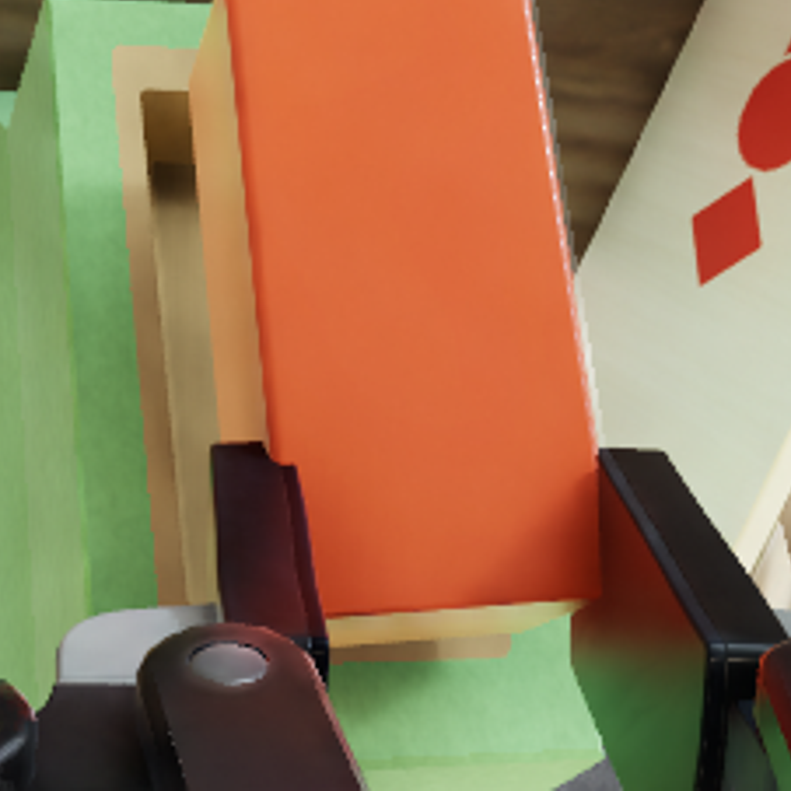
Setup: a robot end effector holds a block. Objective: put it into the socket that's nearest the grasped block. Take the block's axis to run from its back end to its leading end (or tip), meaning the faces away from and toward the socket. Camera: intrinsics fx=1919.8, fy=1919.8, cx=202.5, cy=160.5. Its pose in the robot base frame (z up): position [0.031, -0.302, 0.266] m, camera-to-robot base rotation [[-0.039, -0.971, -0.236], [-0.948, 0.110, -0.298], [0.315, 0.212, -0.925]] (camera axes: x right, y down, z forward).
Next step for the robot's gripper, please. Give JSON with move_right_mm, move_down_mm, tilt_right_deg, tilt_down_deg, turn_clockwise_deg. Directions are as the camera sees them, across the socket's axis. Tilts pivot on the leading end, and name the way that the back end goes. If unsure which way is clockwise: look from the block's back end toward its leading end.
{"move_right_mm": -2.5, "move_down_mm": -5.9, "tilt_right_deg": 4, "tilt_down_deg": -11, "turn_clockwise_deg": 2}
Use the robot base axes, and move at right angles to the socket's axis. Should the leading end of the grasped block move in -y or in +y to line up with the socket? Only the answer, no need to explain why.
+y
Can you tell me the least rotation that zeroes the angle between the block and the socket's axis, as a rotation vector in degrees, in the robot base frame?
[5, 10, -5]
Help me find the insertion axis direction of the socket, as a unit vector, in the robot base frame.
[-0.67, 0.02, -0.74]
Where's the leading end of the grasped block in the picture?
x=350, y=345
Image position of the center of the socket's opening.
x=299, y=331
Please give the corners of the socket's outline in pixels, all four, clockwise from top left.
x=139, y=88, x=392, y=99, x=477, y=601, x=188, y=608
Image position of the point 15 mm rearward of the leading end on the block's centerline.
x=385, y=307
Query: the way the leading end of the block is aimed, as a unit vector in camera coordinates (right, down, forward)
[-0.15, 0.33, 0.93]
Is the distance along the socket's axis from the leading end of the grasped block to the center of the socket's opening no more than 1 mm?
no
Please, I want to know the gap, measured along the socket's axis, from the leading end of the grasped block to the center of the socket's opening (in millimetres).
10
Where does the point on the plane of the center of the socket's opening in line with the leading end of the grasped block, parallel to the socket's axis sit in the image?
x=323, y=383
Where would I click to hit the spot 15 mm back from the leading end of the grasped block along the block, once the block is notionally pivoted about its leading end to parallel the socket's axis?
x=396, y=279
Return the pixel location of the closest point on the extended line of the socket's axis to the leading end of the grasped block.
x=324, y=291
